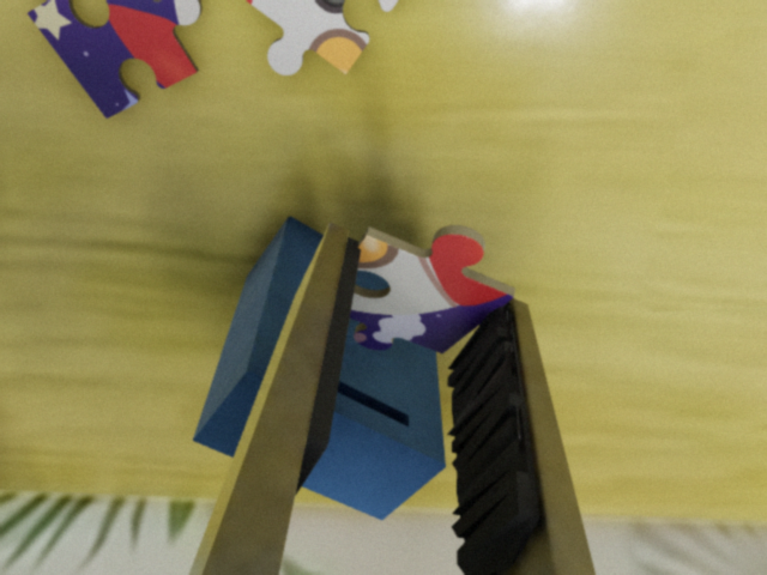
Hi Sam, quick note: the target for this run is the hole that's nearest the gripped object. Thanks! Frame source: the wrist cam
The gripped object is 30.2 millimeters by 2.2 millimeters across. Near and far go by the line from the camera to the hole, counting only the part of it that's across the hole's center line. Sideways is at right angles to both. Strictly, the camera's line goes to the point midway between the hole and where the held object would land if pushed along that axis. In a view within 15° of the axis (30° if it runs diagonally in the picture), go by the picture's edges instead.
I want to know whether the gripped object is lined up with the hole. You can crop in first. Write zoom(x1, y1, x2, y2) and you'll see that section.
zoom(90, 100, 550, 560)
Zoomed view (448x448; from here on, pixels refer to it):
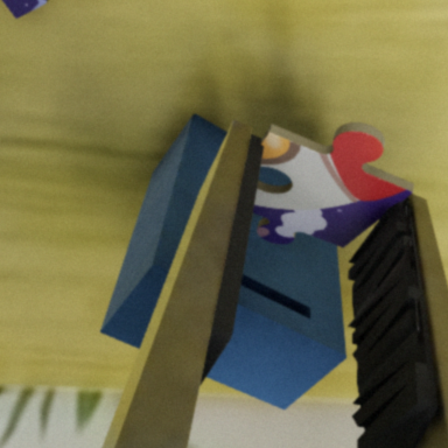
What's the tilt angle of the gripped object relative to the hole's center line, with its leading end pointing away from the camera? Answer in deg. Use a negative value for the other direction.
26
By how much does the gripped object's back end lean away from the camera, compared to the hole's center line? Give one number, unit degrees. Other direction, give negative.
-26
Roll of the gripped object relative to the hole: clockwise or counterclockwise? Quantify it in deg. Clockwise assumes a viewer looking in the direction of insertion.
0°
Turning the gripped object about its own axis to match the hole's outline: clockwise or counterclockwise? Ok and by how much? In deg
0°
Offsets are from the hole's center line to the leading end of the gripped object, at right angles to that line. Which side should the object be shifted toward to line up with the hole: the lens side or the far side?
the lens side
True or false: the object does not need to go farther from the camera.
True
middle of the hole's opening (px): (259, 288)
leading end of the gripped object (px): (269, 237)
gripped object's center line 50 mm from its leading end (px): (367, 133)
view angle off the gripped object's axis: 30°
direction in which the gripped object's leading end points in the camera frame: [-0.36, 0.44, 0.82]
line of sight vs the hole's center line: 52°
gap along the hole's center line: 12.8 mm
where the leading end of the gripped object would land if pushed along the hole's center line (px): (241, 269)
